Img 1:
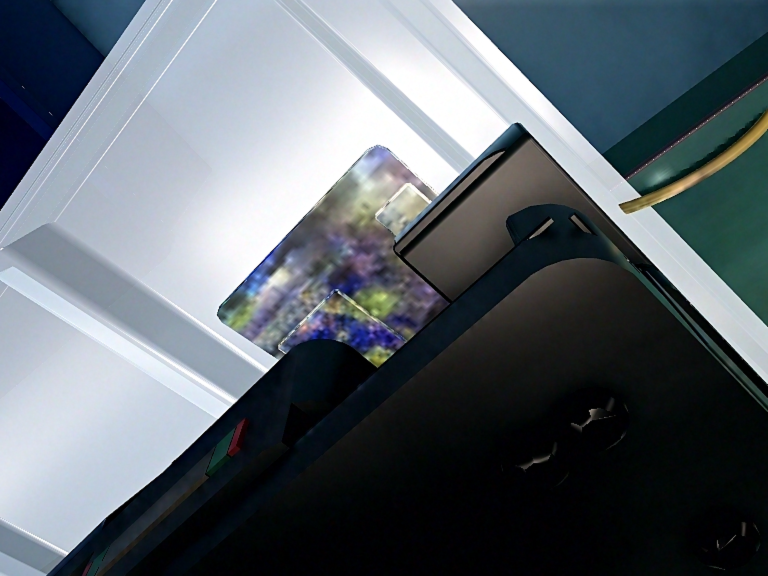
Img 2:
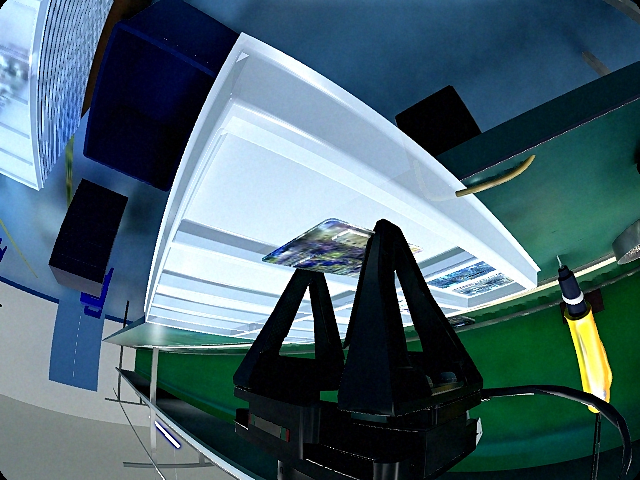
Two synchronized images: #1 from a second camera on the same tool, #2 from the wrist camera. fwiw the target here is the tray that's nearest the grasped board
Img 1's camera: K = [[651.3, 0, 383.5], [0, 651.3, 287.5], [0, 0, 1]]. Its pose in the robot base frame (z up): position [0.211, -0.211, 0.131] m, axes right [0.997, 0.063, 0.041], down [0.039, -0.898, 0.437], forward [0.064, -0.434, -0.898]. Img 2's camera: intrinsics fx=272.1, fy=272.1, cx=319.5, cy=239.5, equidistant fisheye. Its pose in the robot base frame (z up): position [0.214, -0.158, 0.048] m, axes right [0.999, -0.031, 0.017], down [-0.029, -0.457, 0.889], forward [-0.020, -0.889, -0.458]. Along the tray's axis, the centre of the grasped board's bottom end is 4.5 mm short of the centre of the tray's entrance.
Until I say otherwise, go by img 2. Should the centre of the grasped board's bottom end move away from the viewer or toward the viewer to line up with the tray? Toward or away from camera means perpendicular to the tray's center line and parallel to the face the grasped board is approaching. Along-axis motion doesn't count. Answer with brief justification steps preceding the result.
Img 2: leading end at [343, 254], tray at [344, 252]
Img 1: leading end at [395, 312], tray at [395, 331]
Let g be the gap along the axis, d the offset away from img 2's camera, and s the offset to the right in img 2
s ≈ -0.4 mm
In img 2 it looks 0.9 mm out along the axis: 0.91 g + 0.41 d = 0.9
In img 1 it looks -4.5 mm out along the axis: 0.5 g + 0.86 d + 0.08 s = -4.5
Solving: g = 4.5 mm, d = -7.8 mm
Final answer: away

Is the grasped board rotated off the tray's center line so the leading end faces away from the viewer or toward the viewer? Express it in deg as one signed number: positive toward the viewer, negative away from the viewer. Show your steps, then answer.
If it were straight, the grasped board would be seen about 66° from end-on
It's seen about 71° from end-on
Its rear end leans 71 - 66 = 5° away from the viewer, so its leading end points toward the viewer
Final answer: 5

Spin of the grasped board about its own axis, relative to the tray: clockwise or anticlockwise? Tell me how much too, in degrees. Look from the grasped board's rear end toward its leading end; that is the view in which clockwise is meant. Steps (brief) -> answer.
Across its leading end, its midline runs from [288, 241] to [384, 263]
Matched to the tray, that would run from [287, 242] to [385, 263]
So it's rolled about 1° clockwise
Final answer: clockwise, 1°

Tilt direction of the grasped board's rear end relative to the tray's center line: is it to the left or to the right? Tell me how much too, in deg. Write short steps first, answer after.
Leading end at [343, 254]
10 mm back along its center line: [345, 273]
If it were straight, that would be at [344, 272]
The difference has a component of 0.4 px to the right
At about 2.0 px/mm, that's 0.4 / 2.0 = 0.2 mm
Its rear end leans asin(0.2 / 10) = 1° that way, so its leading end points to the left
Final answer: right, 1°
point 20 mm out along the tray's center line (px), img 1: [400, 375]
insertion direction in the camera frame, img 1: [-0.04, -0.44, 0.90]
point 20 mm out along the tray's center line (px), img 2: [346, 287]
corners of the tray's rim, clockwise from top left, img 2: [221, 130], [479, 258], [384, 293], [171, 242]
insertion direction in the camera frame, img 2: [-0.02, -0.89, 0.46]
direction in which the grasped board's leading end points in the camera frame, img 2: [-0.04, -0.92, 0.38]
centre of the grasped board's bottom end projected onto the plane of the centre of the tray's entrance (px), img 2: [343, 246]
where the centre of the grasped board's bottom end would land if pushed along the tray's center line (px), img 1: [394, 304]
